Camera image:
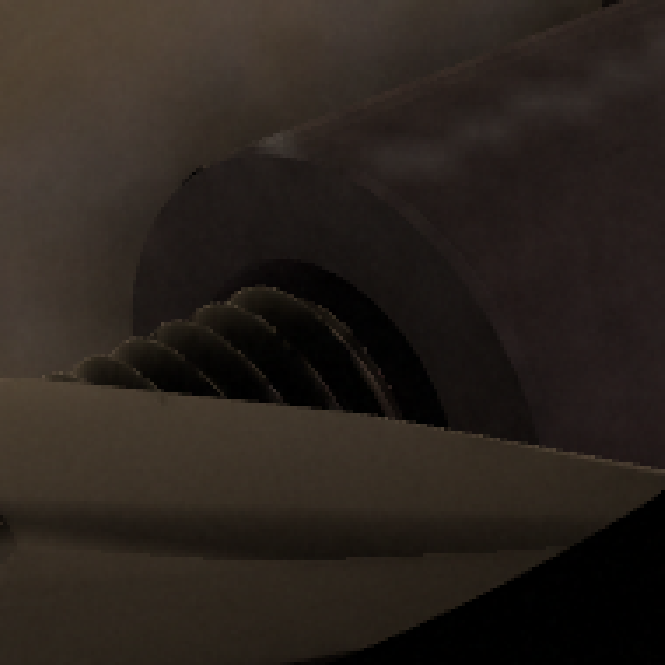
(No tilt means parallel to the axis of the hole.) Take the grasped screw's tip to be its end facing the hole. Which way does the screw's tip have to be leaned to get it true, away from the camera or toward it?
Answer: Away
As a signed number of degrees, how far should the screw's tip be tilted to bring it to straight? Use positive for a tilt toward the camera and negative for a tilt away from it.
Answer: -14°
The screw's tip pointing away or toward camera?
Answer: toward
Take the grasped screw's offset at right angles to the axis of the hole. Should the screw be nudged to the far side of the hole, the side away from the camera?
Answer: Yes
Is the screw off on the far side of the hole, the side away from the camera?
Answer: No
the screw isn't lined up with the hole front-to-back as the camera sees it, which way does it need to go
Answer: back, away from the camera
